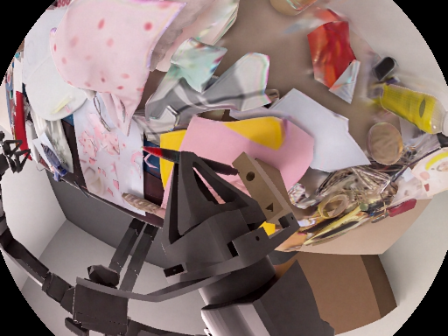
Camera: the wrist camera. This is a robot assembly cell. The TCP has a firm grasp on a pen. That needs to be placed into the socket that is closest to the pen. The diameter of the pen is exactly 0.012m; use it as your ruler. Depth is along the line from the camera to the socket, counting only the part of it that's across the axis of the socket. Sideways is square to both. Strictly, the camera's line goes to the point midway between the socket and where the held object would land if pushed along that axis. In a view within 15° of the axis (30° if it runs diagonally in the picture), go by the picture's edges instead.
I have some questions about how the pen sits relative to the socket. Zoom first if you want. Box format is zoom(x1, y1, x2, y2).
zoom(180, 100, 280, 200)
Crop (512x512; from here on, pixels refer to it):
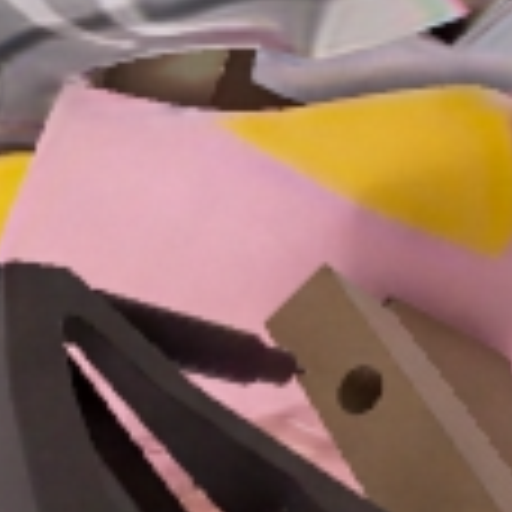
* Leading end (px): [304, 373]
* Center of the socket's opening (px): [360, 390]
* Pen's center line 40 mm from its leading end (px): [168, 338]
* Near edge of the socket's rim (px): [378, 400]
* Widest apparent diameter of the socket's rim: 53 px
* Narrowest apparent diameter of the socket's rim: 42 px
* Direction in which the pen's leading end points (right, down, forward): [0.76, 0.20, 0.62]
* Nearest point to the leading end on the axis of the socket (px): [308, 361]
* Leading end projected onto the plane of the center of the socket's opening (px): [356, 401]
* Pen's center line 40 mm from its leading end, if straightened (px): [187, 310]

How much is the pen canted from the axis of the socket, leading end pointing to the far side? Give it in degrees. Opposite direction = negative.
-3

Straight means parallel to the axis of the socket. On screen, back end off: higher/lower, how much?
Lower, 10°

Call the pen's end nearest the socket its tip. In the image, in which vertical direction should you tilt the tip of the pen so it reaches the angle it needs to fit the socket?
Down
